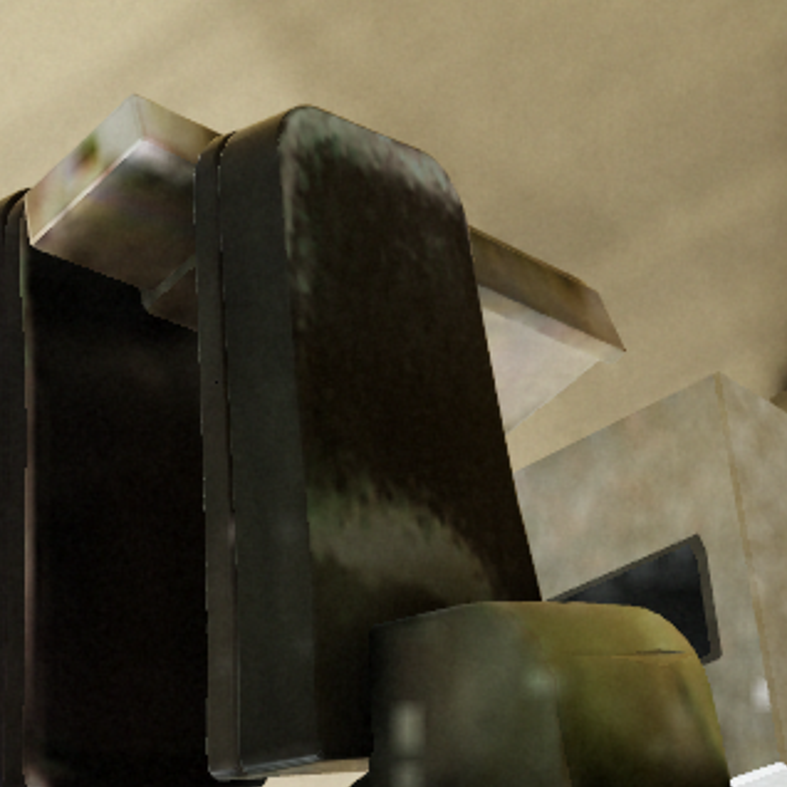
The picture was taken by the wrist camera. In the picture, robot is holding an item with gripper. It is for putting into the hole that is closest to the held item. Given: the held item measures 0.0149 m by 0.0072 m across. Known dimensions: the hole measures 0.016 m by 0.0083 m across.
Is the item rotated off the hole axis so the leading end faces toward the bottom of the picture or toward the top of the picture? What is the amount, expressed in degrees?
up, 5°

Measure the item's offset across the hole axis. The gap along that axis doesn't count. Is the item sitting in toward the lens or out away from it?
out

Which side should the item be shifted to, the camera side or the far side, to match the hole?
The camera side, 7.4 mm.

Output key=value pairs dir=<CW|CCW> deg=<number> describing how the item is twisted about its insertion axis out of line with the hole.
dir=CCW deg=14

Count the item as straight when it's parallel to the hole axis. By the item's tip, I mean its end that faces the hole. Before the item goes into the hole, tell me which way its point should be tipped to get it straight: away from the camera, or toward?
Toward

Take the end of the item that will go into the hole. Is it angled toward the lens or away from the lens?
Away from the lens

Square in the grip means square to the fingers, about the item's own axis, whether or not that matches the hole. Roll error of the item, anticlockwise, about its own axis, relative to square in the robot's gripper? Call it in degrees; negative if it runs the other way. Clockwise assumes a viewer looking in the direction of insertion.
+16

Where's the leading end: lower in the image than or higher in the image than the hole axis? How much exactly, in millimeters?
higher, 15.0 mm

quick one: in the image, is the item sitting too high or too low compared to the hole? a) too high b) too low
a

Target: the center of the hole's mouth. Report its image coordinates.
x=626, y=628

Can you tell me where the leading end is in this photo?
x=548, y=368

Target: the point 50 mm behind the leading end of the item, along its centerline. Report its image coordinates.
x=119, y=184

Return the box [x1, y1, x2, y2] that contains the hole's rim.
[550, 545, 708, 700]

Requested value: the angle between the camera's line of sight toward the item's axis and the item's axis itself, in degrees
38°

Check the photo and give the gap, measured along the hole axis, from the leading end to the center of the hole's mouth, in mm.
11.0 mm

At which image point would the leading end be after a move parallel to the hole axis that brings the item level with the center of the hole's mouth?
x=633, y=416

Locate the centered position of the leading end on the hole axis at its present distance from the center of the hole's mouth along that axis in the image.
x=532, y=581

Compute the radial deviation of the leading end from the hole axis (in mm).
16.7 mm
